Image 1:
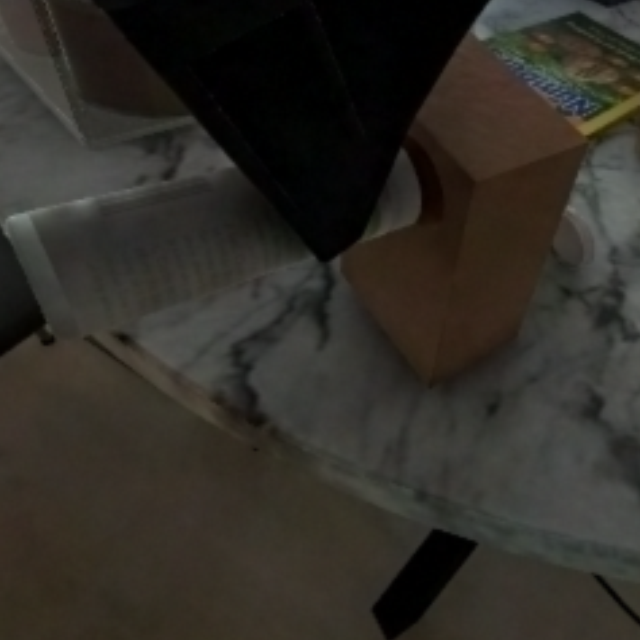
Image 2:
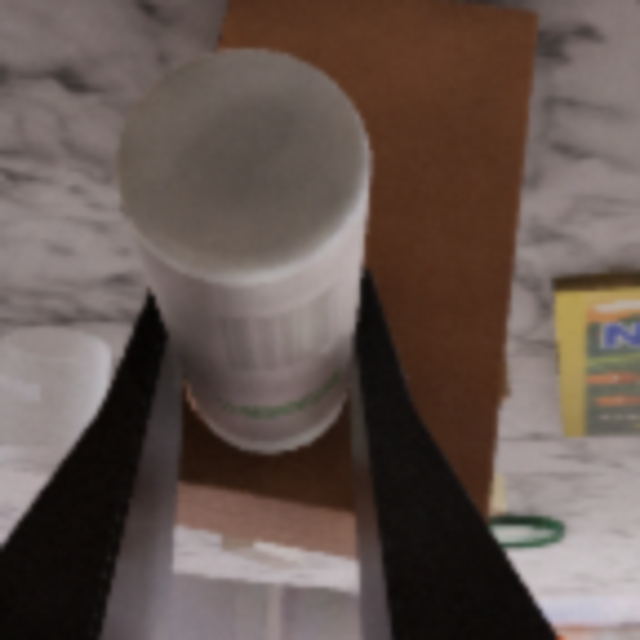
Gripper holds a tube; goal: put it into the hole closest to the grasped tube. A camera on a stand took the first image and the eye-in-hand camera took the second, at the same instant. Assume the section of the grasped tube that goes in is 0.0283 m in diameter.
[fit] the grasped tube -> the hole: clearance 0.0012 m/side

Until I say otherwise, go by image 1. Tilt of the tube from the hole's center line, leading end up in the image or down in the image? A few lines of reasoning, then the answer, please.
Leading end at [395, 179]
50 mm back along its center line: [205, 234]
If it were straight, that would be at [207, 240]
The difference has a component of 6.6 px up in the image
At about 4.2 px/mm, that's 6.6 / 4.2 = 1.6 mm
Its tail end leans asin(1.6 / 50) = 2° that way, so its leading end points down in the image
Answer: down
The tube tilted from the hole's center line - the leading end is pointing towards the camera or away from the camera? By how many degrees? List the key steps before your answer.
If it were straight, the tube would be seen about 65° from end-on
It's seen about 65° from end-on
Its tail end leans 65 - 65 = 0°
Answer: 0°
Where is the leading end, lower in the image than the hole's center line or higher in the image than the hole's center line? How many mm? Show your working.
Leading end at [395, 179], hole at [414, 182]
Gap along the axis ≈ 6.2 mm
Pushed straight in, it lands at [413, 173]
Its miss has a component of 8.2 px up in the image
Scale that way ≈ 3.32 px/mm
Offset = 8.2 / 3.32 = 2.5 mm
Answer: higher, 2.5 mm
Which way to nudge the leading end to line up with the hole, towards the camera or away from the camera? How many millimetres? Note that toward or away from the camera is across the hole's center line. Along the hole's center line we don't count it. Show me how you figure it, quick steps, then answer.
Image 1: leading end at [395, 179], hole at [414, 182]
Image 2: leading end at [270, 371], hole at [269, 368]
Let g be the gap along the axis, d the offset away from image 1's camera, and s the offset downward in image 1
s ≈ -2.5 mm
In image 1 it looks 4.9 mm out along the axis: 0.9 g + 0.44 d = 4.9
In image 2 it looks 0.0 mm across the axis (right is positive): 0.88 d - 0.47 s = 0.0
Solving: g = 6.1 mm, d = -1.3 mm
Answer: away, 1.3 mm
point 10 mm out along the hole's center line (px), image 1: [384, 192]
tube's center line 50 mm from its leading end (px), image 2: [256, 261]
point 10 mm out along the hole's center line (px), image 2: [266, 349]
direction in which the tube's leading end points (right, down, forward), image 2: [0.01, 0.49, 0.87]
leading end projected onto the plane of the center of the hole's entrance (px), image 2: [272, 383]
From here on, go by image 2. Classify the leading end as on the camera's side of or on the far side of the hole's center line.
camera's side
